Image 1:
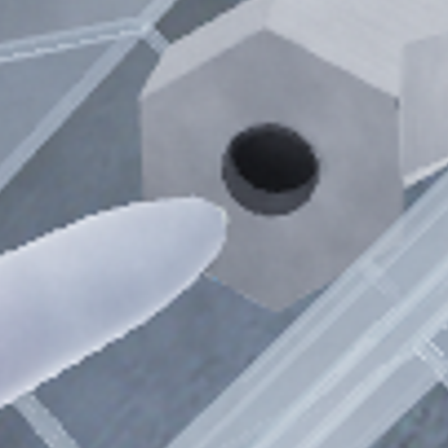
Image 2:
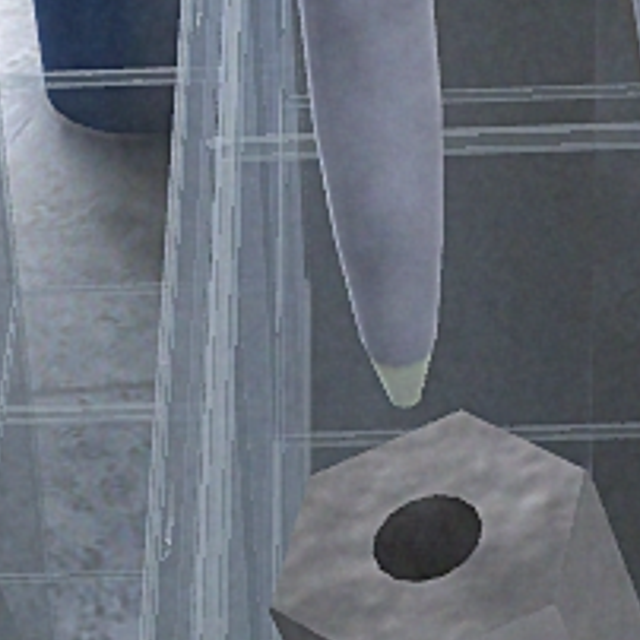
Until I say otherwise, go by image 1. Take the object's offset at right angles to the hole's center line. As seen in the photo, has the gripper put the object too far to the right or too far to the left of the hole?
It has put it too far to the left.
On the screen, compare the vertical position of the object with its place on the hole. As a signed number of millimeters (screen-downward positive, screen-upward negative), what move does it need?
-2.2 mm
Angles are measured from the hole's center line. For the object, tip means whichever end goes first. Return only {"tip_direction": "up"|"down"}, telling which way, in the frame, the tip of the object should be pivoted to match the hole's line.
{"tip_direction": "up"}
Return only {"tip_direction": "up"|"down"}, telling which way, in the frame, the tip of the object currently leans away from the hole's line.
{"tip_direction": "down"}
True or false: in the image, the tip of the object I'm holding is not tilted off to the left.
True
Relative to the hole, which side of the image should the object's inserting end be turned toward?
Left
